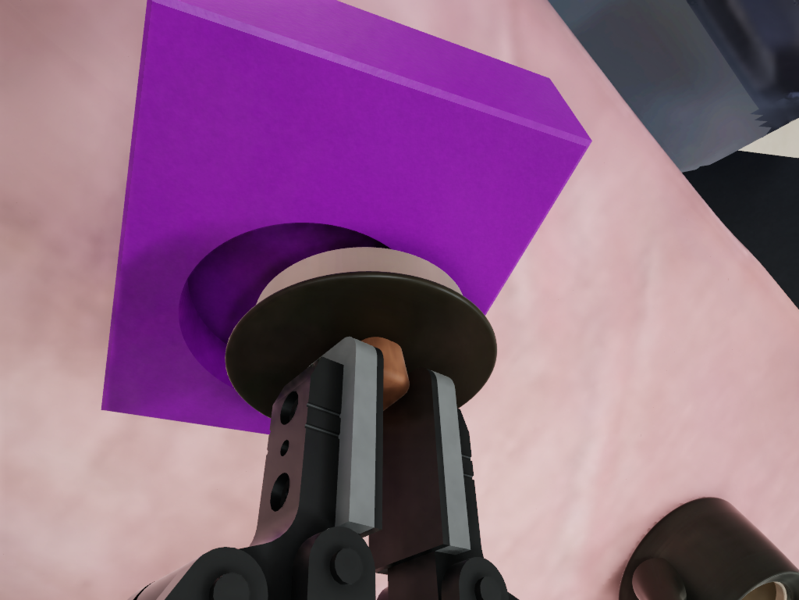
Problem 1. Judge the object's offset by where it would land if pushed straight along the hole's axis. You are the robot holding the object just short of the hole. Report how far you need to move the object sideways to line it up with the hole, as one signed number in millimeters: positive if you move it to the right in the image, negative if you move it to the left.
-13 mm
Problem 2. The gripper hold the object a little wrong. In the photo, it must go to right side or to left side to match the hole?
Left side
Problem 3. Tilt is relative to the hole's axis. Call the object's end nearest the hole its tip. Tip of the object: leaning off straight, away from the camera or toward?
Toward
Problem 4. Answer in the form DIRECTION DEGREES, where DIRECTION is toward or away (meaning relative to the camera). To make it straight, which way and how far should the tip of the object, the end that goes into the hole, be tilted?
away 7
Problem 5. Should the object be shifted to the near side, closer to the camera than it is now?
No
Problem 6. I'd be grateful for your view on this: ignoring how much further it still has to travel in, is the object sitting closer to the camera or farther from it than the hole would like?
closer
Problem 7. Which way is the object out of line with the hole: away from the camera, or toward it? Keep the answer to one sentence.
It is out of line toward the camera.
